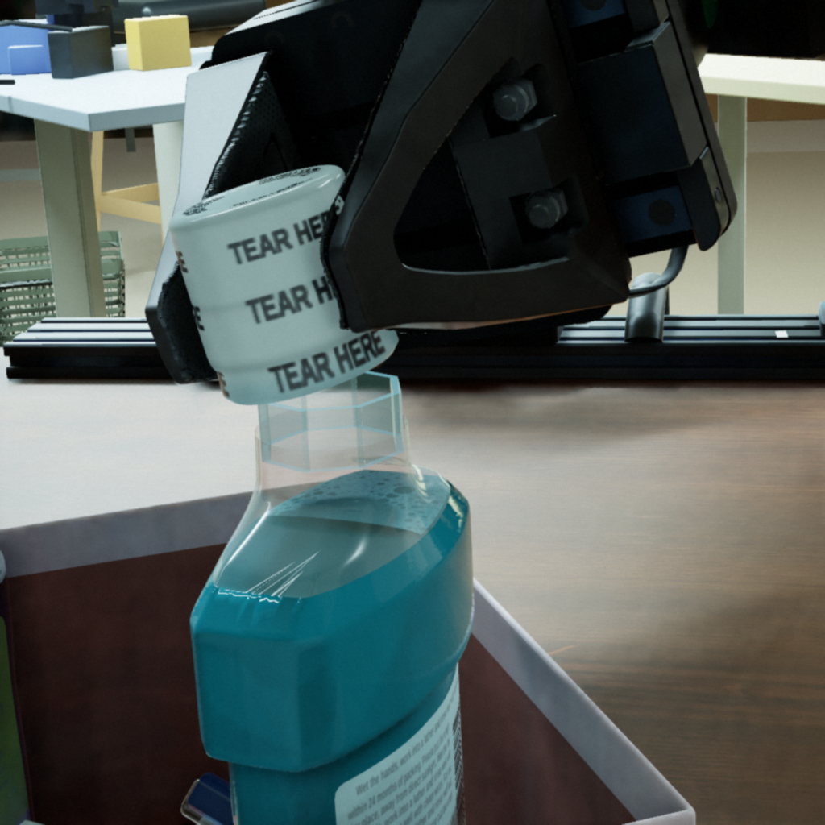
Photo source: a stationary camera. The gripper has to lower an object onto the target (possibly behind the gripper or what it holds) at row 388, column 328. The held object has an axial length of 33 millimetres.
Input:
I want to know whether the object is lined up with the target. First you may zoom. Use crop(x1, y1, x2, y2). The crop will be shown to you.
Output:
crop(100, 110, 490, 500)
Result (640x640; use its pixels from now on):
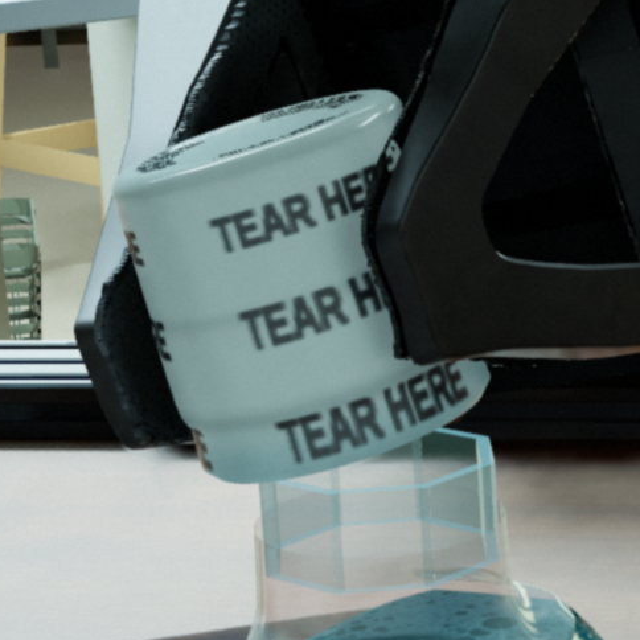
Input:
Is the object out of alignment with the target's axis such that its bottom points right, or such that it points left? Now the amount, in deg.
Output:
Right, 13.7°
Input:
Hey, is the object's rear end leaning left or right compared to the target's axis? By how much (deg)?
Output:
Left, 13.7°
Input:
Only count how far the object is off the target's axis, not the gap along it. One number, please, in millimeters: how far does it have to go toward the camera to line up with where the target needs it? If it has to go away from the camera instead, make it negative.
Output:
-3 mm
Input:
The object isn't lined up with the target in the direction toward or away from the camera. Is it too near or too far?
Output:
Too near
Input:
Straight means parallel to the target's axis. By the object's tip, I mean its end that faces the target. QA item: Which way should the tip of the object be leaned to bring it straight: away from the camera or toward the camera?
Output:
The tip should be leaned 2.0° away from the camera.
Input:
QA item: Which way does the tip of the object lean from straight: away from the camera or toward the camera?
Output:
The tip leans 2.0° toward the camera.
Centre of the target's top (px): (375, 457)
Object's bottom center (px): (349, 429)
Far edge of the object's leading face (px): (348, 395)
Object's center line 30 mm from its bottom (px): (260, 157)
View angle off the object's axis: 77.0°
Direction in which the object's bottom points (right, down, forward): [0.29, 0.92, 0.26]
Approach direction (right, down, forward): [0.05, 0.95, 0.29]
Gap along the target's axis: 4 mm
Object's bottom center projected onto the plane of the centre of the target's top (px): (351, 465)
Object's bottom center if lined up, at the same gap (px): (373, 421)
